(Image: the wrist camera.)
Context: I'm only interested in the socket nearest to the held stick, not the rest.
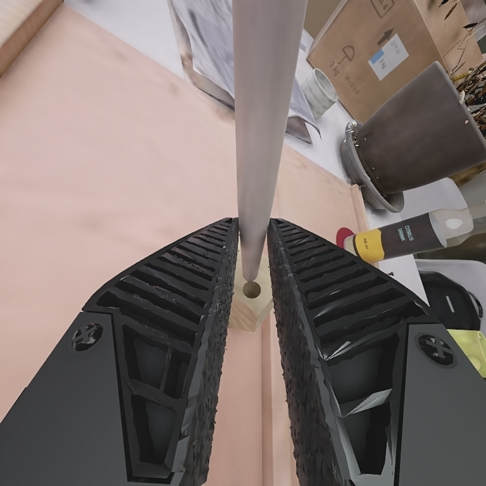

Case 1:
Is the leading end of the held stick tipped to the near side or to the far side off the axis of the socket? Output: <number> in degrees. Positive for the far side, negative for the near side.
0
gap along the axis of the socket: 13.7 mm
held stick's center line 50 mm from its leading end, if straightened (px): [254, 217]
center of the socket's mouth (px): [251, 289]
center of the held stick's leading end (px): [249, 277]
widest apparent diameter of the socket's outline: 19 px
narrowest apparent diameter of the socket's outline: 17 px
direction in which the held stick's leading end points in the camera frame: [0.00, 0.60, 0.80]
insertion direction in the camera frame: [-0.01, 0.61, 0.79]
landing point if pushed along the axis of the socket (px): [249, 286]
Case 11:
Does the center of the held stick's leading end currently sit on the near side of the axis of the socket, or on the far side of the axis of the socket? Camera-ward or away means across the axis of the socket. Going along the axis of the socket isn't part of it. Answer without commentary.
far side
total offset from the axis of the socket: 2.6 mm
